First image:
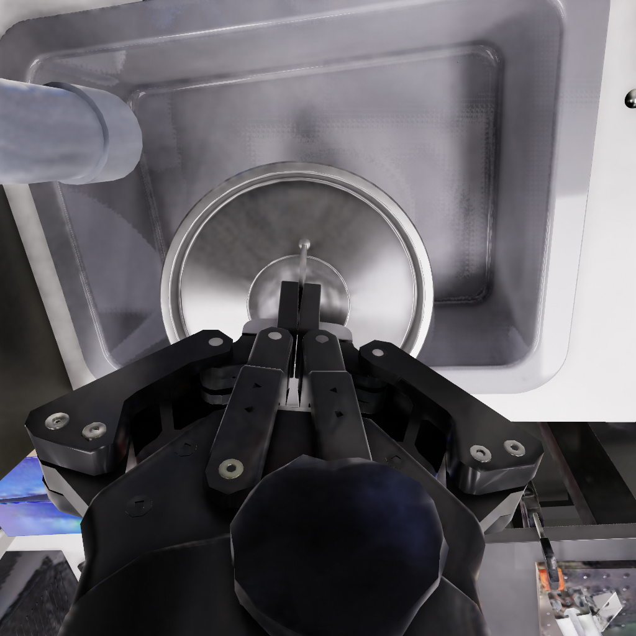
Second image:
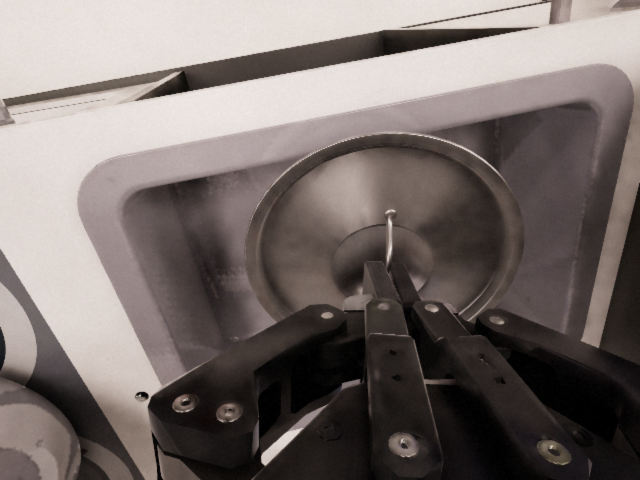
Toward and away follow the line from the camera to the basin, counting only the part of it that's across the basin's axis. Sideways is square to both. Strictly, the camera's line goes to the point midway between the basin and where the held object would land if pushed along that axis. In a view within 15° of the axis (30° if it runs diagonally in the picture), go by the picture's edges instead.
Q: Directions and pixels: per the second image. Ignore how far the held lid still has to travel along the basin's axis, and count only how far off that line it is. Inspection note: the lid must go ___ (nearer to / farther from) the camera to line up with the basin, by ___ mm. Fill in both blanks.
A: Farther from, 32.2 mm

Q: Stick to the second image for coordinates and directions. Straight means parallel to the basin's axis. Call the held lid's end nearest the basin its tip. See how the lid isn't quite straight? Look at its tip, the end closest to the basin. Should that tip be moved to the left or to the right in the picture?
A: Left

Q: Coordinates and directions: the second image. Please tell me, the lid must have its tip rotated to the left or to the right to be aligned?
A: To the left.
